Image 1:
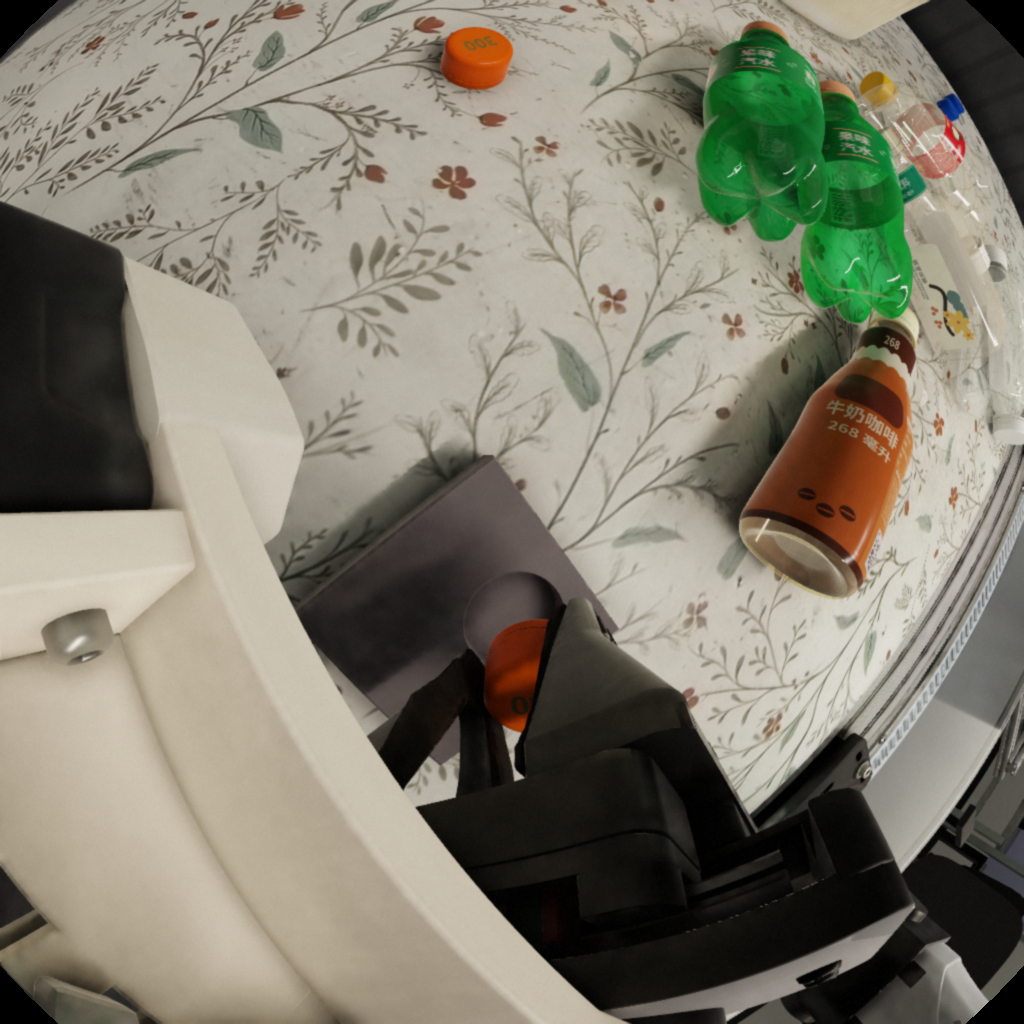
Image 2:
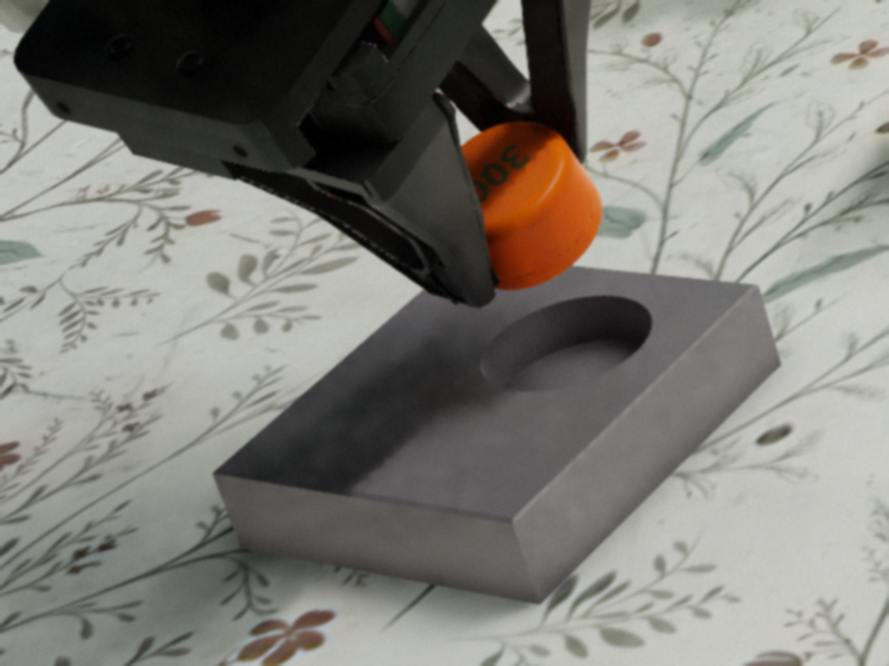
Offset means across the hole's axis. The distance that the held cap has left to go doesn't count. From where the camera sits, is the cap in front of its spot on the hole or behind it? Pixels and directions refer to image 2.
in front

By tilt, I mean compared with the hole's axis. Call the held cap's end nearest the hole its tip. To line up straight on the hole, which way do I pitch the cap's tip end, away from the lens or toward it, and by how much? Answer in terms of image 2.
Toward the lens, 18°

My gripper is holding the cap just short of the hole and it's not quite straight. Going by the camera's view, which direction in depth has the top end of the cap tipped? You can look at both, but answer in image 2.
Toward the camera

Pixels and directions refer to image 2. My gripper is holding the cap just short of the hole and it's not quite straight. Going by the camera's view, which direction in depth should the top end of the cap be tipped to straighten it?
Away from the camera

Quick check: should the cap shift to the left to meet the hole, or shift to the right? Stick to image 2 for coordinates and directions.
It should shift to the left.

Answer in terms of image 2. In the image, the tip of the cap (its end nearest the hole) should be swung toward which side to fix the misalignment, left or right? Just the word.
left

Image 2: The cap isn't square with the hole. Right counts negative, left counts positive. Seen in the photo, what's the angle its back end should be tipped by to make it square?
-12°

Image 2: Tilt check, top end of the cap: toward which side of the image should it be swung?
Right
